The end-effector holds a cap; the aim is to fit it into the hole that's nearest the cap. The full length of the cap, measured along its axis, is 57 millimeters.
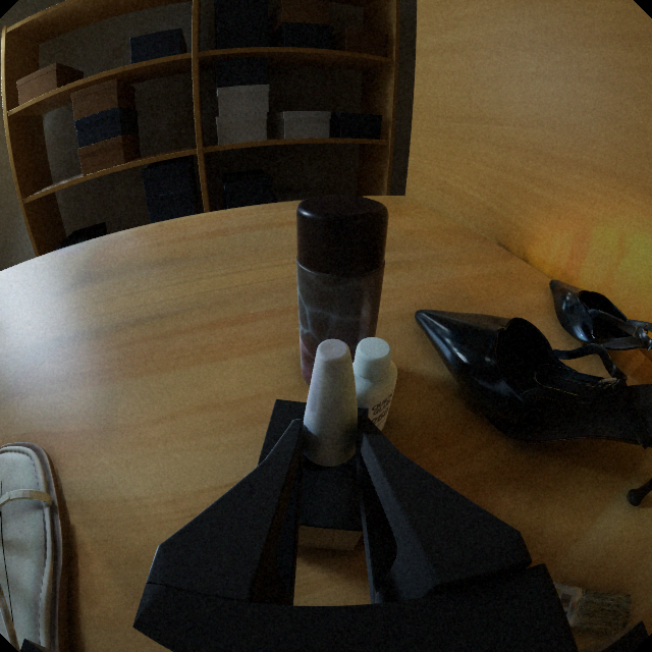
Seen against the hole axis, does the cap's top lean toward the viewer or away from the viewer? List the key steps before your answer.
If it were straight, the cap would be seen about 31° from end-on
It's seen about 26° from end-on
Its top leans 31 - 26 = 5° toward the viewer, so its bottom points away from the viewer
Answer: Toward
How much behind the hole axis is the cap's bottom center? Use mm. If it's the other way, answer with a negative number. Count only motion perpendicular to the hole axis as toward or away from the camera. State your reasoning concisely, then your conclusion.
Bottom at (328,442), hole at (316,448)
Gap along the axis ≈ 9.8 mm
Pushed straight in, it lands at (328,454)
Its miss has a component of 5.8 px toward the viewer
Scale that way ≈ 1.94 px/mm
Offset = 5.8 / 1.94 = 3.0 mm
Answer: -3.0
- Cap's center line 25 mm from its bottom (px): (330,411)
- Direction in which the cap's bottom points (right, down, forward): [-0.02, 0.74, 0.67]
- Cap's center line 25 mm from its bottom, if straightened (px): (330,406)
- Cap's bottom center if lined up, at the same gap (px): (316,436)
